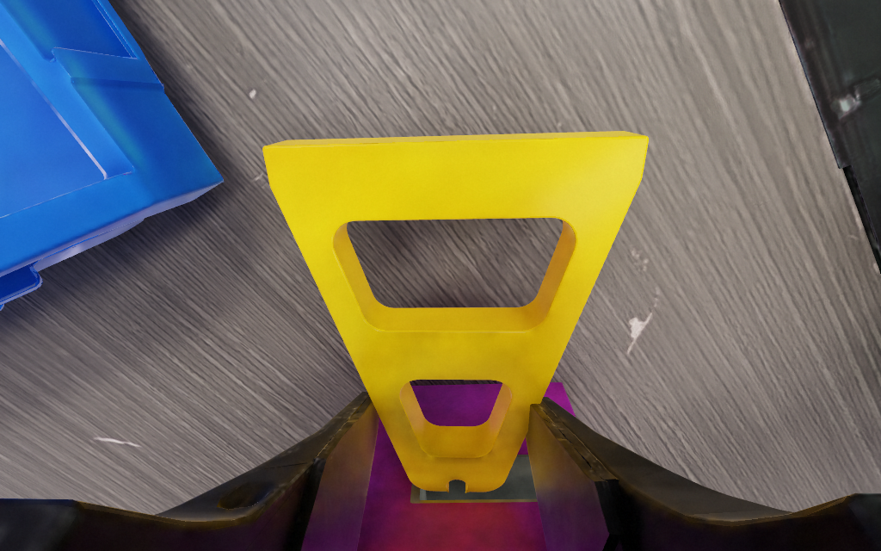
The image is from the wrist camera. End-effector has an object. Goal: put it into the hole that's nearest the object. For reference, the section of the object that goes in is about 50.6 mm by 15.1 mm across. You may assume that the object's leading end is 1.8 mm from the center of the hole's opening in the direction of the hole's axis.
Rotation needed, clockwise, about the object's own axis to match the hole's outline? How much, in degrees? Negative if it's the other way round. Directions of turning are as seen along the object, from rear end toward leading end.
-1
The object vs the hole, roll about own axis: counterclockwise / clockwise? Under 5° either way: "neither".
neither
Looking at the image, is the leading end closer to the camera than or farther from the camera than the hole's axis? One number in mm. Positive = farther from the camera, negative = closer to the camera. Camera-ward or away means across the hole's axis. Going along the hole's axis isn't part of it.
-1.1
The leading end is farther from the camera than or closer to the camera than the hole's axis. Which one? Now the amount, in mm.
Closer, 1.1 mm
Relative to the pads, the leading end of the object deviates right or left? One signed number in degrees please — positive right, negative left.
0
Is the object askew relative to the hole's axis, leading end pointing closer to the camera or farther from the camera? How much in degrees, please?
Farther, 1°
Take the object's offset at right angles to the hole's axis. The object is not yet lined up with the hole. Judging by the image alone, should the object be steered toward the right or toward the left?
Toward the right
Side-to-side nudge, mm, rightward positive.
13.0 mm
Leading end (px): [457, 475]
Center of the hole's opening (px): [490, 477]
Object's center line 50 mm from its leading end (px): [455, 371]
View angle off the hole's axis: 40°
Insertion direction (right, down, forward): [0.05, 0.92, 0.39]
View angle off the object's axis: 39°
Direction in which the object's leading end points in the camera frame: [0.03, 0.91, 0.41]
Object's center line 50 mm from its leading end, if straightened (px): [452, 369]
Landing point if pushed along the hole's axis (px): [457, 478]
